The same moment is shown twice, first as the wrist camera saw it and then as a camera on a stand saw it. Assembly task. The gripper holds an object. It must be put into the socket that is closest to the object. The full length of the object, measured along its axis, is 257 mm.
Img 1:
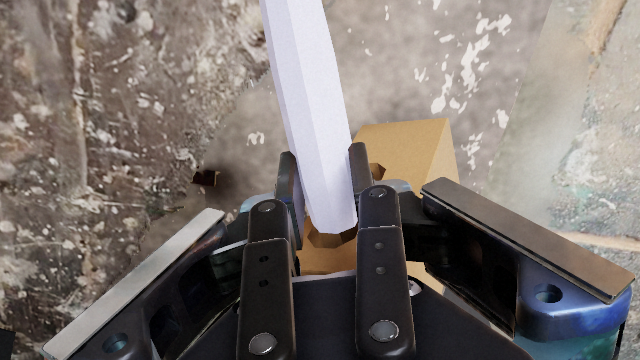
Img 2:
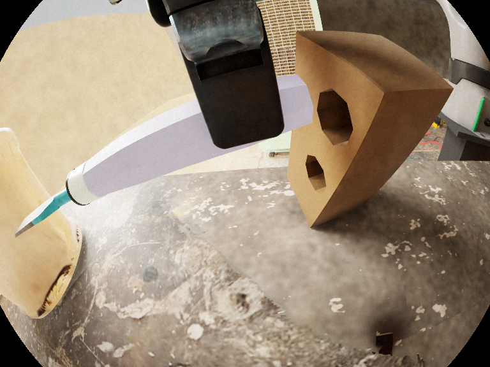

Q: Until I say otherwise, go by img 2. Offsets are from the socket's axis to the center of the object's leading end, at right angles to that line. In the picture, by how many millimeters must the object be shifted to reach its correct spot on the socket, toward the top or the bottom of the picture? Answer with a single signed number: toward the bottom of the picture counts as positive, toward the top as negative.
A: +9.6 mm
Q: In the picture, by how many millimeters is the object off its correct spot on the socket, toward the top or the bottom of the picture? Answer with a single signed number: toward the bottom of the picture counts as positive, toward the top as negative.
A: -9.6 mm
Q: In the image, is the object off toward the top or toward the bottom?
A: Top
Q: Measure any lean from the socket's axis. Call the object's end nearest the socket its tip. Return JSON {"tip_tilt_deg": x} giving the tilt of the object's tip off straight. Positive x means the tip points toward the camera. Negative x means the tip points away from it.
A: {"tip_tilt_deg": 6.1}
